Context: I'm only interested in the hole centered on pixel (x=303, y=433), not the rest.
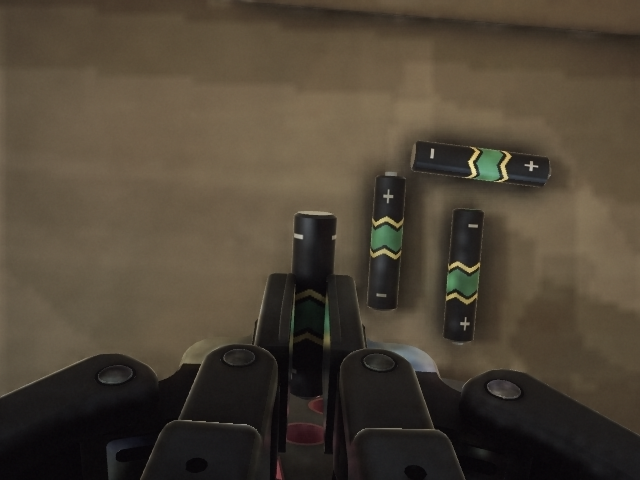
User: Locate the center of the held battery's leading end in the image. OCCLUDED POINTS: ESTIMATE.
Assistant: (306, 396)
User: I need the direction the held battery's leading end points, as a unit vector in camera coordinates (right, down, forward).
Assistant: [-0.05, 0.99, 0.15]
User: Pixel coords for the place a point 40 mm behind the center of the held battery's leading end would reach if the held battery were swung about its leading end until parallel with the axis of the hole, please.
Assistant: (318, 227)
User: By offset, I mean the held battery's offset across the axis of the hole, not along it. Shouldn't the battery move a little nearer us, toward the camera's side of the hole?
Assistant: Yes
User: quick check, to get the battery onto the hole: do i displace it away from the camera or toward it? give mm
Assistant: toward the camera, 7.2 mm
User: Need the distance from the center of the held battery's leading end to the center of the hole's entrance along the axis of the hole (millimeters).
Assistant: 5.9 mm
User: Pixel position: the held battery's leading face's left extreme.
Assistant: (288, 395)
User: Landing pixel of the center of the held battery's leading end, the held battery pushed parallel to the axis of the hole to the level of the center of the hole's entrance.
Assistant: (304, 421)
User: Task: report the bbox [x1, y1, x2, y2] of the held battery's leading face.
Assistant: [288, 389, 324, 404]
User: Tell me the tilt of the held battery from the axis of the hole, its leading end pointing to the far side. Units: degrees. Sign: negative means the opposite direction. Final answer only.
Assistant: 3.6
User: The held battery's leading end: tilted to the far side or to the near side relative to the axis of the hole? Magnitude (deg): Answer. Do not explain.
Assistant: far side, 3.6 deg
